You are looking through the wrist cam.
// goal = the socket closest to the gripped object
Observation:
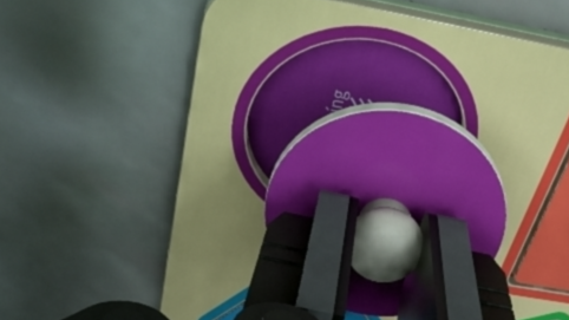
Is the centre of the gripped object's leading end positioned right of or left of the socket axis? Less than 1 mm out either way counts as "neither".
Right
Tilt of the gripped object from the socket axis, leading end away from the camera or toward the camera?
Away
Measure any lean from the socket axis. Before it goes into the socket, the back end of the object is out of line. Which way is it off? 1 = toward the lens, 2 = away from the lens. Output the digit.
1
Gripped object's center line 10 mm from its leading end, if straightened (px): (388, 247)
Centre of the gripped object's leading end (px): (385, 211)
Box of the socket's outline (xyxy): [246, 40, 463, 222]
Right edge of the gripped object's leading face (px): (505, 205)
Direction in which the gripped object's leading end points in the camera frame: [0.04, -0.51, 0.86]
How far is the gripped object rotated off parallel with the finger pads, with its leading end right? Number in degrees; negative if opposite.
-0.8
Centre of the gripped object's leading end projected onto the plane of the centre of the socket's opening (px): (377, 136)
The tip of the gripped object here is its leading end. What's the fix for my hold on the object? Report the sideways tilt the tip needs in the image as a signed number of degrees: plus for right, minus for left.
-3.8°
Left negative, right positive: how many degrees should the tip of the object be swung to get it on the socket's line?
-3.8°
